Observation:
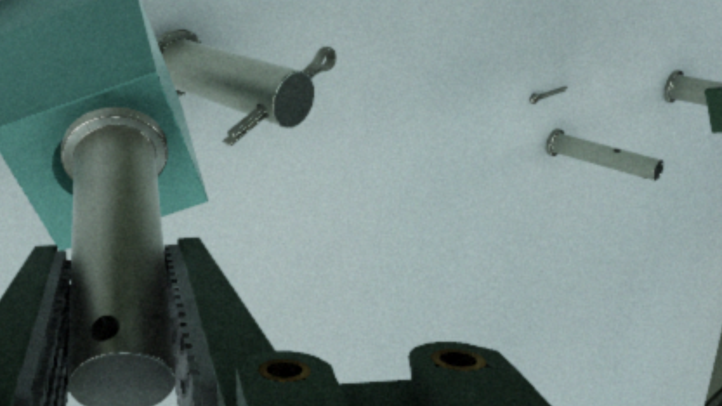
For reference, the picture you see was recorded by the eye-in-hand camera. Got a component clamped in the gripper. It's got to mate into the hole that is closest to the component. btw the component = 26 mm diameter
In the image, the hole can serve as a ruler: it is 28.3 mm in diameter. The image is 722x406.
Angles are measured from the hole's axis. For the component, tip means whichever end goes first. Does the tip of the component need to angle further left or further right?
Further left
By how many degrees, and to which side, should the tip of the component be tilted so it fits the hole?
4° to the left
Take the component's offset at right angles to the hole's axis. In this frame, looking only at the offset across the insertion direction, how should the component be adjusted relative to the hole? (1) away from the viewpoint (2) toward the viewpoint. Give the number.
1
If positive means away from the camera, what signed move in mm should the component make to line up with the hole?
+12.4 mm
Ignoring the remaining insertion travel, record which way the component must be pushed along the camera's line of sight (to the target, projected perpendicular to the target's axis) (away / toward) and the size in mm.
Away, 12.4 mm
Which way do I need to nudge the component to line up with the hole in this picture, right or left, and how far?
Left, 2.7 mm
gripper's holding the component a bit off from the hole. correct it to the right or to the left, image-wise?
to the left
